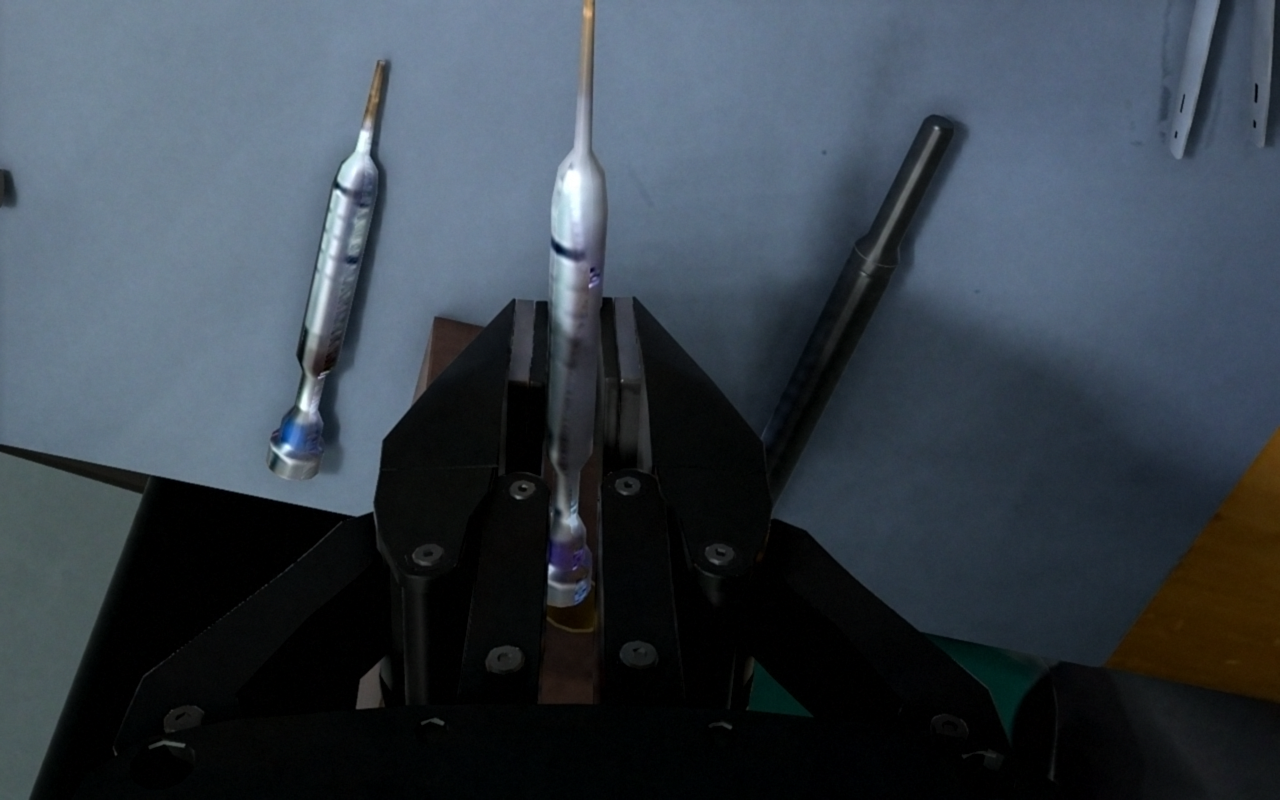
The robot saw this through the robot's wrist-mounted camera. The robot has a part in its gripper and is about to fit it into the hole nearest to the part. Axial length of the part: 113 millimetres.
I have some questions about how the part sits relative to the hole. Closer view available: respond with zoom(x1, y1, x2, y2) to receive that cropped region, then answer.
zoom(440, 430, 690, 680)
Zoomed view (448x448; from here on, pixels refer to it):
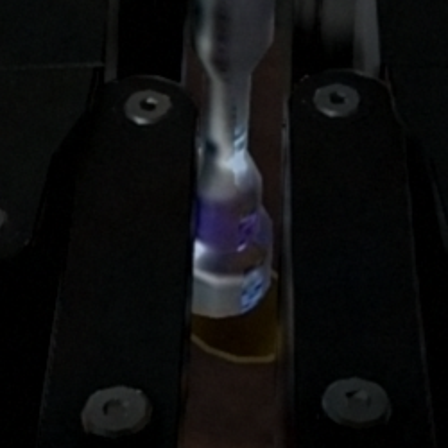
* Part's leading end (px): [217, 274]
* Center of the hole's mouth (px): [237, 307]
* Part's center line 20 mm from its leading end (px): [222, 138]
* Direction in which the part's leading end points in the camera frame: [-0.07, 0.72, 0.69]
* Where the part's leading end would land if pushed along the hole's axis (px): [207, 299]
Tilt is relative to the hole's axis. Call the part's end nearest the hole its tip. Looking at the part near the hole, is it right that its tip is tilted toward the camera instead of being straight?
No
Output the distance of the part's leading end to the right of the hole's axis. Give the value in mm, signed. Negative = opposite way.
-3.0
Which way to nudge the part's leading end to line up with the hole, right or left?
Right
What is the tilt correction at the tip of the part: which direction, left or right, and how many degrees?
Left, 12°
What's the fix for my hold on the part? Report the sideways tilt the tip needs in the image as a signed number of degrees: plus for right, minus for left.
-12°
